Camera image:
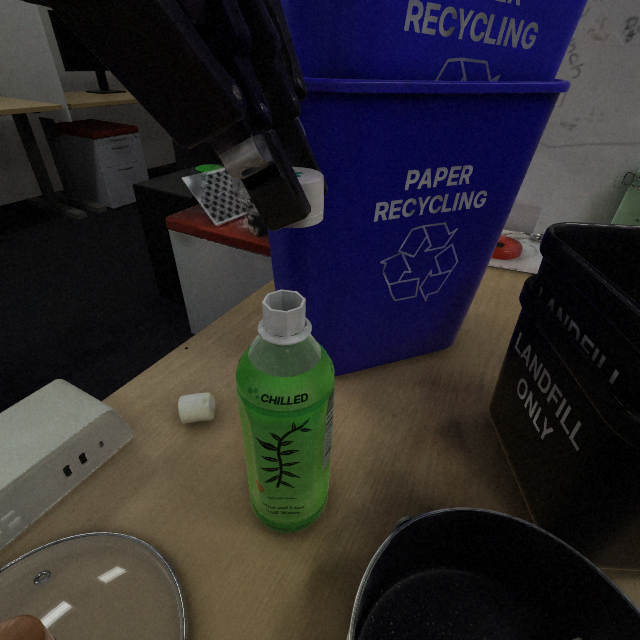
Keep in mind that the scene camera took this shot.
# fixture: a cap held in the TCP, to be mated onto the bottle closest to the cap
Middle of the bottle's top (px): (284, 300)
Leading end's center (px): (293, 217)
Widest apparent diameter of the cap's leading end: 60 px
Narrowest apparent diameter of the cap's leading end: 21 px
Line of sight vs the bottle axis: 58 degrees
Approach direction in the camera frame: [-0.03, 0.82, 0.57]
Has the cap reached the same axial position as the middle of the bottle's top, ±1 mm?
No
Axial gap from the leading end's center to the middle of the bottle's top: 49.2 mm
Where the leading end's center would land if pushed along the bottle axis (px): (293, 301)
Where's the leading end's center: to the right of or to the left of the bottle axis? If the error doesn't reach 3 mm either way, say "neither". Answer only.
Right
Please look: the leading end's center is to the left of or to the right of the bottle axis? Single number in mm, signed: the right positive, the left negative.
+5.6
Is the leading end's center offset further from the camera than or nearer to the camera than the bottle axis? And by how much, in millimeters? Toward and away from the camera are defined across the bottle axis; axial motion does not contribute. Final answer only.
Nearer, 0.8 mm
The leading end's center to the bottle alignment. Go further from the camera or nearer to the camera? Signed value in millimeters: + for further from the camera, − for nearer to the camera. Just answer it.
+0.8
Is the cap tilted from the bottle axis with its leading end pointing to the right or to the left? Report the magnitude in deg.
0 degrees
